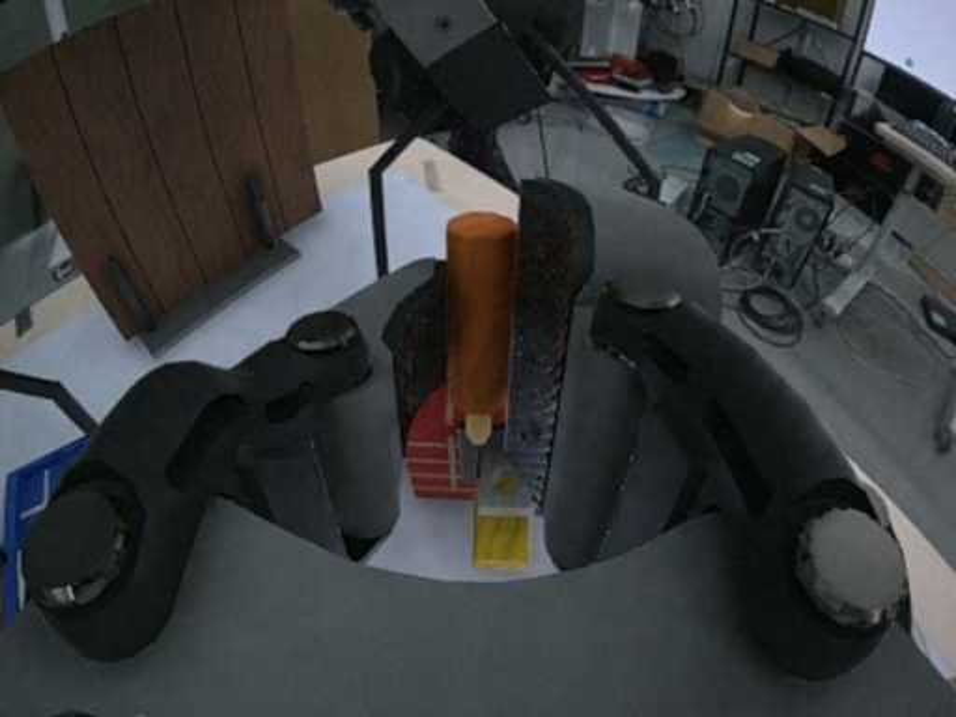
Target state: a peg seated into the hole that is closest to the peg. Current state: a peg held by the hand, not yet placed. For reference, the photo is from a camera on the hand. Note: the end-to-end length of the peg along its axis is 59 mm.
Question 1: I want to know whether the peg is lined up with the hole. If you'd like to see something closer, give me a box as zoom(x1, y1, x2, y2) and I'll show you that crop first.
zoom(360, 290, 570, 500)
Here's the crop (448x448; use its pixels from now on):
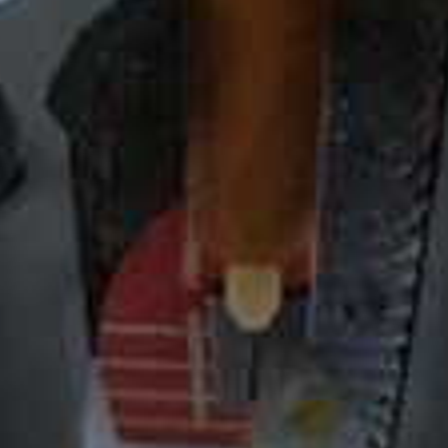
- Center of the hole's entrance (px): [311, 407]
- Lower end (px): [252, 320]
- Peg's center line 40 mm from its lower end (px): [257, 41]
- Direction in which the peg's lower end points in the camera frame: [-0.01, 0.78, 0.62]
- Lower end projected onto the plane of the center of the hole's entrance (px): [250, 415]

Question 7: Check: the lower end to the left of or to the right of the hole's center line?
Left

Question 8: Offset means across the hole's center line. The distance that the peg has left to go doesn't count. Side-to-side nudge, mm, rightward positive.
8.8 mm

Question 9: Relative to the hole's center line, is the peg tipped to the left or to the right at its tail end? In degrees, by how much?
Left, 1°

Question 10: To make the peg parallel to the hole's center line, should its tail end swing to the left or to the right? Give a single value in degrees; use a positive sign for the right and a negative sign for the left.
1

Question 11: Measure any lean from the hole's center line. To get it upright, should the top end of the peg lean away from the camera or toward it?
toward

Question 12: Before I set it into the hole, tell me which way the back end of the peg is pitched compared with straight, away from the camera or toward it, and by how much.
Away from the camera by 11°
